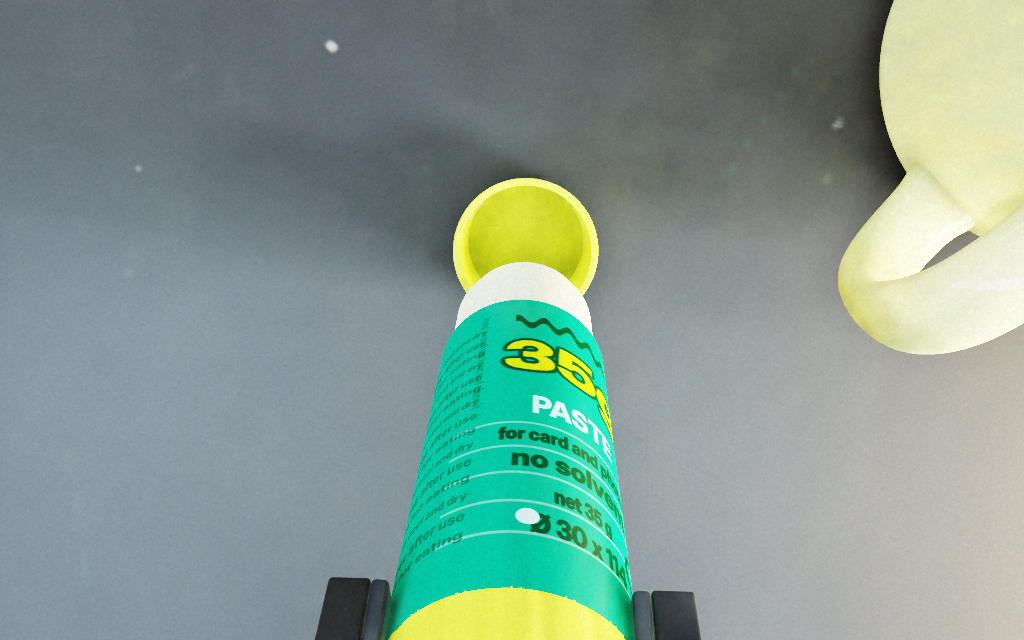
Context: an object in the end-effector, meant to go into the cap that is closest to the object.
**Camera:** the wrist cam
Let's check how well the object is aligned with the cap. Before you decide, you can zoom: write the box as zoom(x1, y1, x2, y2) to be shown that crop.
zoom(190, 40, 790, 640)
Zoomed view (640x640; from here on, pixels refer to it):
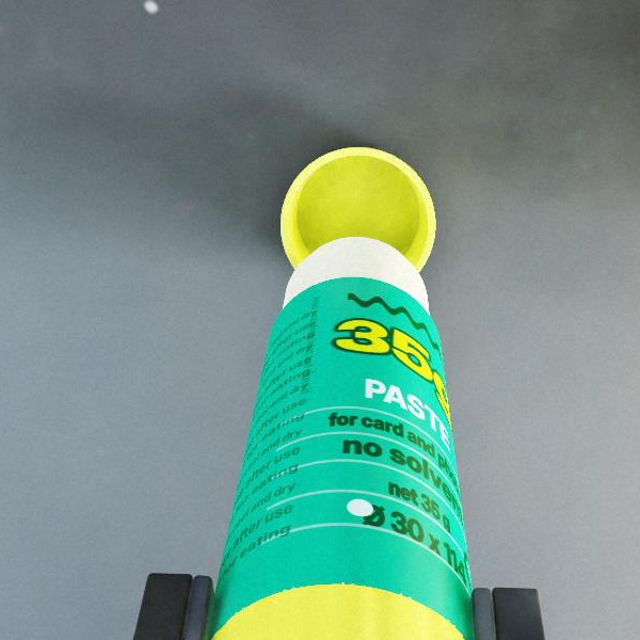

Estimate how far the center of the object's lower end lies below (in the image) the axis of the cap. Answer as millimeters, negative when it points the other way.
+12.8

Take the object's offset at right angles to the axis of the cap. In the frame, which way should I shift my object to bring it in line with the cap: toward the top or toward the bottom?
top

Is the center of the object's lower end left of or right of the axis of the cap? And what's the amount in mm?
0.3 mm left

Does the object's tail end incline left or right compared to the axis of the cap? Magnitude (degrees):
1 degree left

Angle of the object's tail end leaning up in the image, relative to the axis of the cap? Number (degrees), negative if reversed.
-17

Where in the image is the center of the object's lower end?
(356, 294)

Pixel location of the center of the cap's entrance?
(358, 225)

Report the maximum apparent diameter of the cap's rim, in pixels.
141

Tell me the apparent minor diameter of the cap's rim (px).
137

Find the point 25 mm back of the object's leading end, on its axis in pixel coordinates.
(353, 359)

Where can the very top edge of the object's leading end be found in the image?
(356, 235)

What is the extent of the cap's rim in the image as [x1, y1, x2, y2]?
[287, 154, 428, 295]

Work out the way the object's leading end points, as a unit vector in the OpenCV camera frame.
[0.03, -0.44, 0.90]

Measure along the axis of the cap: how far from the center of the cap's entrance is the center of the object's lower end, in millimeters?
Hard to tell when looking along the axis: roughly 0 to 13 mm. A side view would settle it.

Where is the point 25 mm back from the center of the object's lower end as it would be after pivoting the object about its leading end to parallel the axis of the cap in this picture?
(356, 318)

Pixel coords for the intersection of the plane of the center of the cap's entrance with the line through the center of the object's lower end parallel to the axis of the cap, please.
(356, 290)

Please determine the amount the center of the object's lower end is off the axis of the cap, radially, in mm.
12.8
